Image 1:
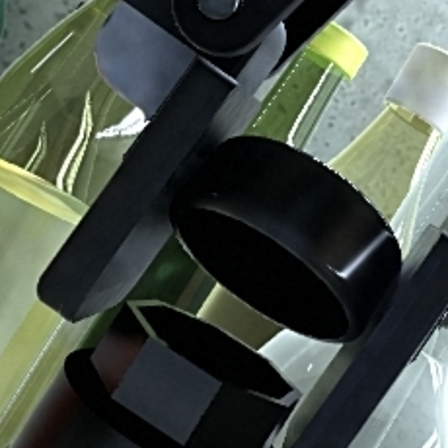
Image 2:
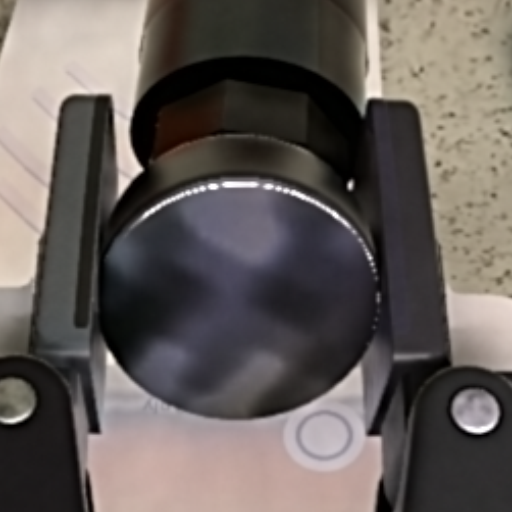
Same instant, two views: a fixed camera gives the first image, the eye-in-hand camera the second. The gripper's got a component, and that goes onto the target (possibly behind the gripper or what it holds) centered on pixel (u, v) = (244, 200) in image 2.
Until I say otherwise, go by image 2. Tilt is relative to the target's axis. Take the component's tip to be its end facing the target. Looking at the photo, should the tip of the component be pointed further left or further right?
It should be pointed further right.
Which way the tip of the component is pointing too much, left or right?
It points too much to the left.
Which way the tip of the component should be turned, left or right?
It should be turned to the right.
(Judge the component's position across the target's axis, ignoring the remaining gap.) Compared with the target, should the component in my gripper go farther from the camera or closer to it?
It should go farther from the camera.
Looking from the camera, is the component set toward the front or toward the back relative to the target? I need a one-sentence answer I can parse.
It is set toward the front.
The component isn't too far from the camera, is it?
No, it isn't.
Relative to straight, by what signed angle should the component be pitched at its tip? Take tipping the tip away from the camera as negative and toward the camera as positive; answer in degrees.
+26°
